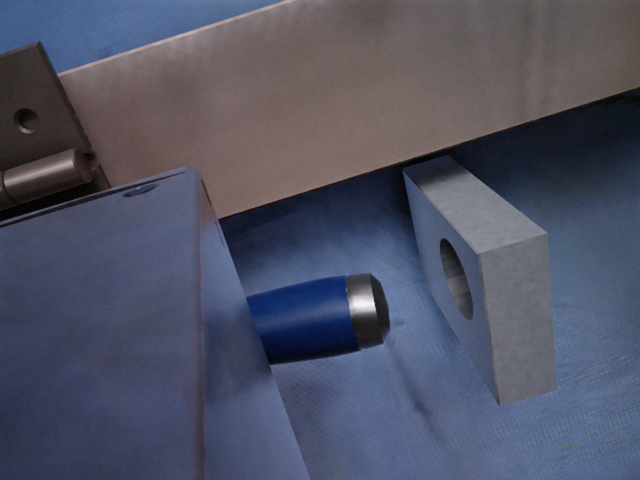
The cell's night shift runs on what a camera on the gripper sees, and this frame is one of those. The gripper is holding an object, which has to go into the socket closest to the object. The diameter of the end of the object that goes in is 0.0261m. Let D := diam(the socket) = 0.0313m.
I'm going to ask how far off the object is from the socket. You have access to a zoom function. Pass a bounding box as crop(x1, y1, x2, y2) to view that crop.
crop(270, 150, 600, 480)
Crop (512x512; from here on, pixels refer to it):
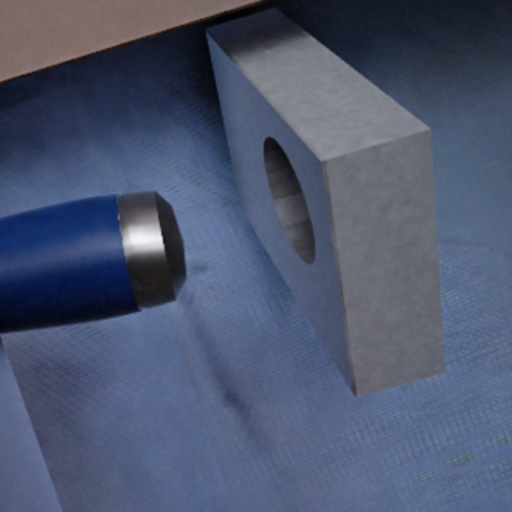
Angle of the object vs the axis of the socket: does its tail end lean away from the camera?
Yes
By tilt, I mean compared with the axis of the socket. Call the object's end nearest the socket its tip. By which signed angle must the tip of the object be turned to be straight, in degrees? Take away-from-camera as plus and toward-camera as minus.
+5°
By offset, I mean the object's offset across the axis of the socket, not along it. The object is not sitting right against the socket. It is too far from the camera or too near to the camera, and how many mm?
Too near to the camera, by 14.5 mm.
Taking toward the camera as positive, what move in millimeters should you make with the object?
-14.5 mm
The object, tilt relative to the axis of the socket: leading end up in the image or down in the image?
Down
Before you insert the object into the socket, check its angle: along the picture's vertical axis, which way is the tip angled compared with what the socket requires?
Down
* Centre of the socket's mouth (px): (287, 200)
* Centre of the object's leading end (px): (183, 241)
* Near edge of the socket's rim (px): (303, 195)
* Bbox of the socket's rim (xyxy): [263, 136, 315, 264]
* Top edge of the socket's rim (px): (266, 137)
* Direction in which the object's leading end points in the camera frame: [0.97, -0.20, -0.12]
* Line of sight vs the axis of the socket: 77 degrees
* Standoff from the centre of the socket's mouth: 2.76 cm
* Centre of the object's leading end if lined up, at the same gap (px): (175, 233)
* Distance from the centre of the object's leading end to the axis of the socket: 1.47 cm
